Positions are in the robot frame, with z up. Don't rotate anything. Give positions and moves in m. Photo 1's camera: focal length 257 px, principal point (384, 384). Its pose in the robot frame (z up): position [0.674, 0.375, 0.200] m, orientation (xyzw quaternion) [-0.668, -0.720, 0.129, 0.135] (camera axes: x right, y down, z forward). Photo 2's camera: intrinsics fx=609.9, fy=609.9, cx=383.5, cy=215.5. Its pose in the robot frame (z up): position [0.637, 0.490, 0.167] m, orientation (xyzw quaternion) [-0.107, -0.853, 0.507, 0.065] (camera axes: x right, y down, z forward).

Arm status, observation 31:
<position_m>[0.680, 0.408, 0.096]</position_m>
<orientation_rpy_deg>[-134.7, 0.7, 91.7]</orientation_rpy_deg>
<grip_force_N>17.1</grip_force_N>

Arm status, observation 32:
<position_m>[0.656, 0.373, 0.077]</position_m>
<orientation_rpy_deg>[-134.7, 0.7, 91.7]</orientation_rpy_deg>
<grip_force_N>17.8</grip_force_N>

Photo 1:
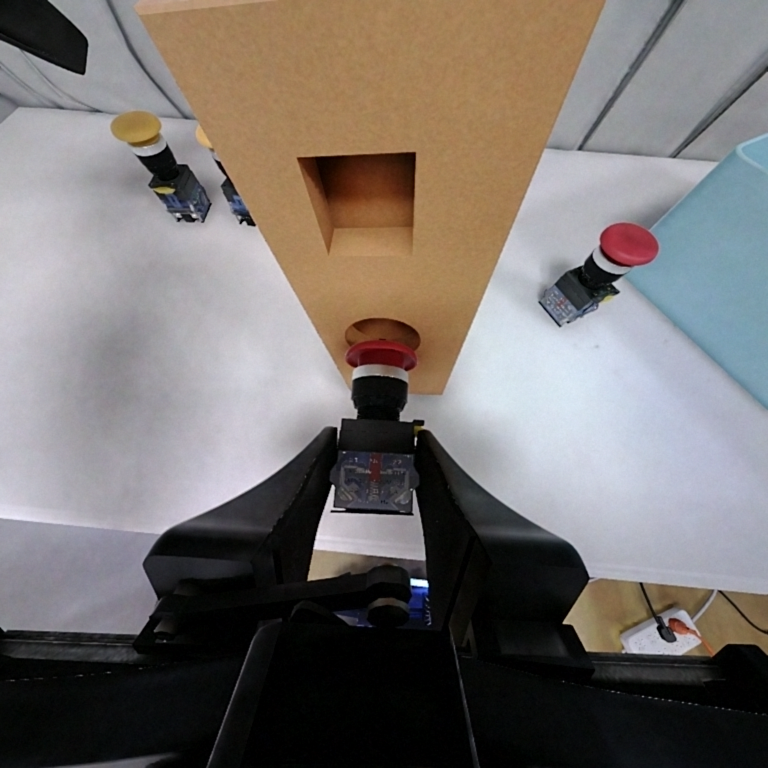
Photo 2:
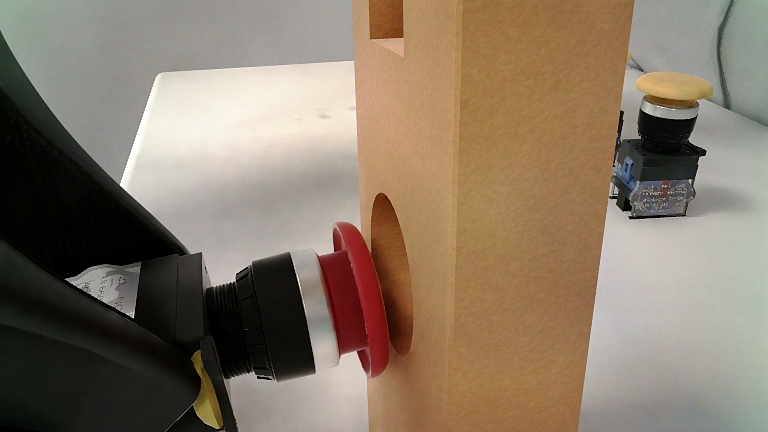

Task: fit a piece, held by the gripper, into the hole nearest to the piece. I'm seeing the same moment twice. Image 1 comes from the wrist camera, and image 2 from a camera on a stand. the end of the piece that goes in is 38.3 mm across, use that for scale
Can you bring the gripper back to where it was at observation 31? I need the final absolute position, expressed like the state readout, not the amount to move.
[0.680, 0.408, 0.096]
